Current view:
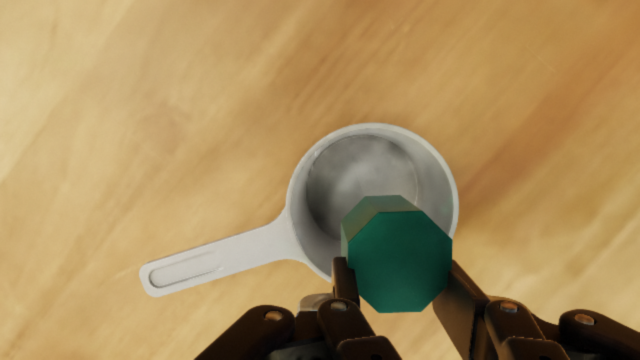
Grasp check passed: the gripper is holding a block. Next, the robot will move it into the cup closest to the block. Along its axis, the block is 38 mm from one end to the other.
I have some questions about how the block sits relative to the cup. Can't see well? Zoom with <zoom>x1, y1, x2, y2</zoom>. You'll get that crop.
<zoom>260, 10, 610, 360</zoom>
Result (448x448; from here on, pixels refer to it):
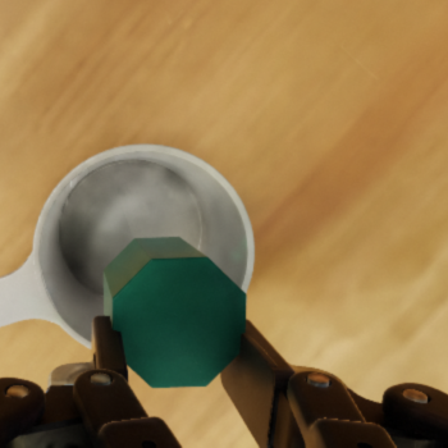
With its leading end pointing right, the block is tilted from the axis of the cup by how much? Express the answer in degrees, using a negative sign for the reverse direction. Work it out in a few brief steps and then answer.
Leading end at (157, 289)
30 mm back along its center line: (174, 315)
If it were straight, that would be at (169, 317)
The difference has a component of 4.1 px right
At about 3.42 px/mm, that's 4.1 / 3.42 = 1.2 mm
Its back end leans asin(1.2 / 30) = 2° that way, so its leading end points left
So: -2
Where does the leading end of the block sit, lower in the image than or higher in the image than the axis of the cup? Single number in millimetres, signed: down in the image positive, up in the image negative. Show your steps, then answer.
Leading end at (157, 289), cup at (143, 256)
Gap along the axis ≈ 22.2 mm
Pushed straight in, it lands at (149, 274)
Its miss has a component of 18.7 px down in the image
Scale that way ≈ 2.51 px/mm
Offset = 18.7 / 2.51 = 7.5 mm
So: 7.5
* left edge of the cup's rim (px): (39, 255)
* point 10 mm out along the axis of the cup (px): (145, 261)
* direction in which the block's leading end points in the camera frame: [-0.02, -0.11, 0.99]
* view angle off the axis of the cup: 13°
